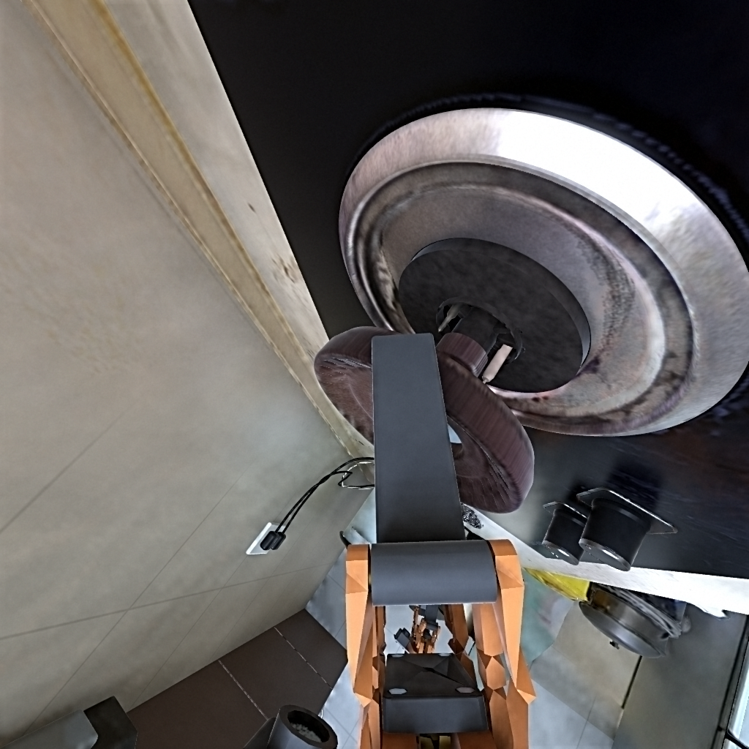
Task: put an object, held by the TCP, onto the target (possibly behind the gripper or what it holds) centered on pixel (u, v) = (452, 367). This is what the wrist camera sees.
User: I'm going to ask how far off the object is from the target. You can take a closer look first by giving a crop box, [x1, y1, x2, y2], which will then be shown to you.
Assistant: [320, 250, 620, 550]
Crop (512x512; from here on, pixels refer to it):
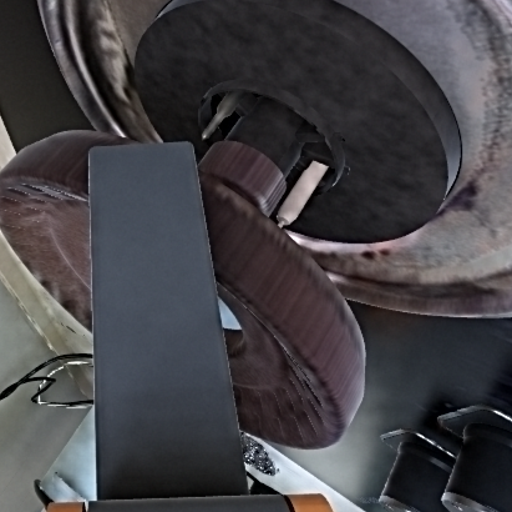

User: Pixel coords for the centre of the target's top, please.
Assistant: (226, 199)

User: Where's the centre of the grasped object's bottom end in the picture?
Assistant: (176, 272)

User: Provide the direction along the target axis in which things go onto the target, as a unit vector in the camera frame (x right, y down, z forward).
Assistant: [0.59, -0.75, 0.31]

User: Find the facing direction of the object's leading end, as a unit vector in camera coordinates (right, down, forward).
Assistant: [0.60, -0.71, 0.37]

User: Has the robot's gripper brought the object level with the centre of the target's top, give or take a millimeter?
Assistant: no

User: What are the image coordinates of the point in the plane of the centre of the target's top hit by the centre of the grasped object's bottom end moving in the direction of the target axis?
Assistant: (226, 200)

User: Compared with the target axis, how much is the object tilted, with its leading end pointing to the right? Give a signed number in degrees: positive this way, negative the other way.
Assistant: 1

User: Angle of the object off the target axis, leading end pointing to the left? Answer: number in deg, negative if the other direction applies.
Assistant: -1

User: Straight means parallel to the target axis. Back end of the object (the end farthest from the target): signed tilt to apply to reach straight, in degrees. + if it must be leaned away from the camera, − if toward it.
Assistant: 4°

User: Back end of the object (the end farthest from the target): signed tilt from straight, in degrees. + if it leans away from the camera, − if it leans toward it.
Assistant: -4°
